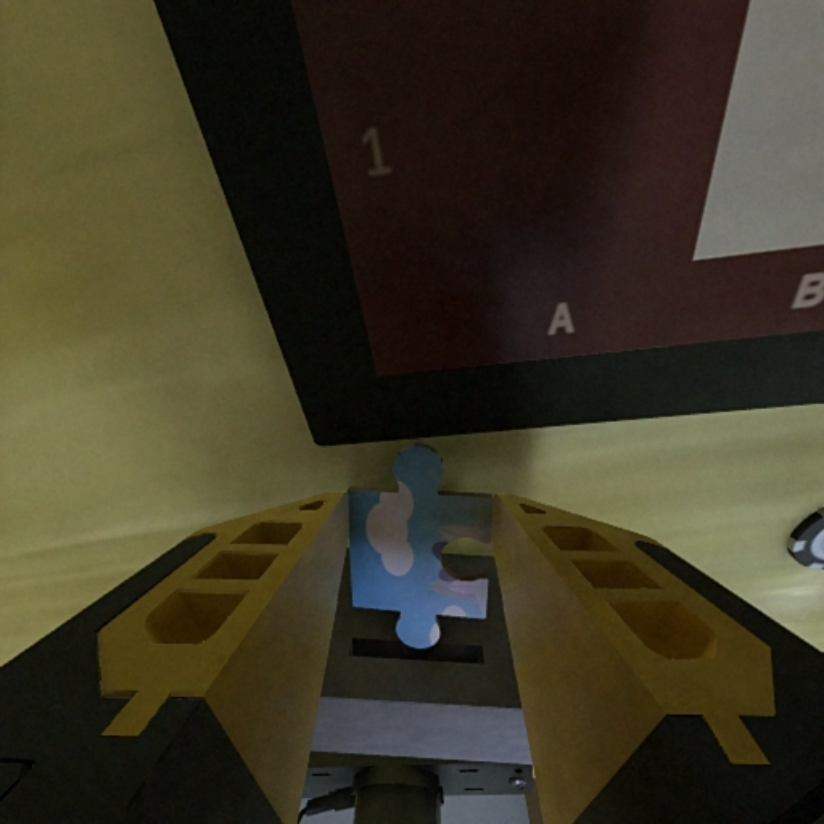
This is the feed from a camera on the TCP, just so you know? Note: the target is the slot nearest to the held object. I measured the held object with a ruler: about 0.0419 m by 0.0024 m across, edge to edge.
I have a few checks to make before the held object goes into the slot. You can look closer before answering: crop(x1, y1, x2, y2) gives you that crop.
crop(300, 300, 700, 700)
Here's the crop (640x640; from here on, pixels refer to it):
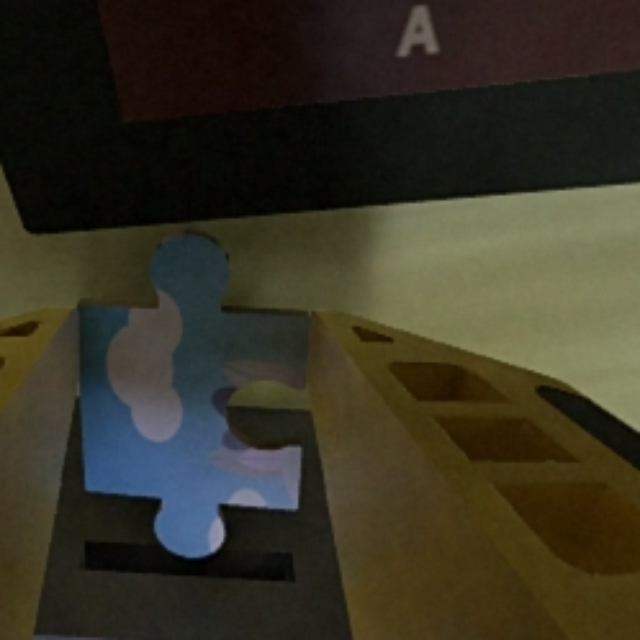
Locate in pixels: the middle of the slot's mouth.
x=187, y=561
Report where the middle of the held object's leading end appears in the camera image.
x=189, y=551
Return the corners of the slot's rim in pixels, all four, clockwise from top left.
x=83, y=540, x=291, y=553, x=296, y=582, x=78, y=569
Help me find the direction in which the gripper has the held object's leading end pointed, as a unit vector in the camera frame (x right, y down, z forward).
[0.00, 0.97, 0.26]
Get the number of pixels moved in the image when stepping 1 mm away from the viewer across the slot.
5.3
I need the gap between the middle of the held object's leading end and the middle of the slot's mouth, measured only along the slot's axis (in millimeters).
5 mm
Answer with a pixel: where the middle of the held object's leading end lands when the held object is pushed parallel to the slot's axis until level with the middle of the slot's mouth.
x=188, y=563
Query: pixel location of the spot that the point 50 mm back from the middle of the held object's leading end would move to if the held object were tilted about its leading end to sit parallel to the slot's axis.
x=207, y=384
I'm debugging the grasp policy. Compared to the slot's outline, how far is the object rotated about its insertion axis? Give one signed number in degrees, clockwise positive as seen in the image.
5°
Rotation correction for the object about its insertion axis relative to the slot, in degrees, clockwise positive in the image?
-5
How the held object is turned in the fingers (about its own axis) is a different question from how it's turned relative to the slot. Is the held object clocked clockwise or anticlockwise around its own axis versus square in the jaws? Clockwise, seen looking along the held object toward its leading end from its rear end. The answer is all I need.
clockwise
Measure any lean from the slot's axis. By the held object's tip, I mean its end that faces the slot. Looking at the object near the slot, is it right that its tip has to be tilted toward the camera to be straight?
No
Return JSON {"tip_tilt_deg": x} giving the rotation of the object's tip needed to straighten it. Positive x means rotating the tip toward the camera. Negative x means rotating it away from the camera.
{"tip_tilt_deg": -13}
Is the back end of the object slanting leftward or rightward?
It slants leftward.
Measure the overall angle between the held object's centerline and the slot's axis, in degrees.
14°
